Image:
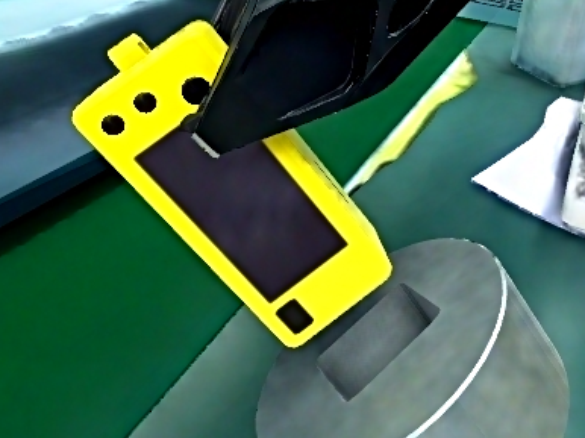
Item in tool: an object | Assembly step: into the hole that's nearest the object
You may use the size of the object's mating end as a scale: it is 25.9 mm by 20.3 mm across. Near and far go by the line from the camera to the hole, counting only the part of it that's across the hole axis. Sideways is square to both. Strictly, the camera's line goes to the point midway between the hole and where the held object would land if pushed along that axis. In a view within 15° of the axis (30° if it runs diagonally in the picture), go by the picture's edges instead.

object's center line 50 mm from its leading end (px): (179, 107)

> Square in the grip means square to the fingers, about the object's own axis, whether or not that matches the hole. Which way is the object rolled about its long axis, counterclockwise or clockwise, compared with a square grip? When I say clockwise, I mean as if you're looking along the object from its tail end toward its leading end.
clockwise
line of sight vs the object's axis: 63°

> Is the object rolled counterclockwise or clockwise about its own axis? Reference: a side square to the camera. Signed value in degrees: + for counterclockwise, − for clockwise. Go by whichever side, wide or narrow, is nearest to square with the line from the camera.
-13

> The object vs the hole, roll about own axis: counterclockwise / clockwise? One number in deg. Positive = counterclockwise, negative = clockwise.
-15

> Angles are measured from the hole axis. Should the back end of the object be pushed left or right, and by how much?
Right, 3°

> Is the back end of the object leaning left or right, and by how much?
Left, 3°
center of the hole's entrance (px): (376, 337)
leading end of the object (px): (339, 289)
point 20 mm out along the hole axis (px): (325, 271)
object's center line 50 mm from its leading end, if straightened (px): (191, 98)
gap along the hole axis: 0.0148 m

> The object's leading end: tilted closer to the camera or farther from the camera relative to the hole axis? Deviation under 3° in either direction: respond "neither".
neither

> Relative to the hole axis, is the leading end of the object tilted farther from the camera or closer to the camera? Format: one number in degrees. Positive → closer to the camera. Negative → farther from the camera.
-1
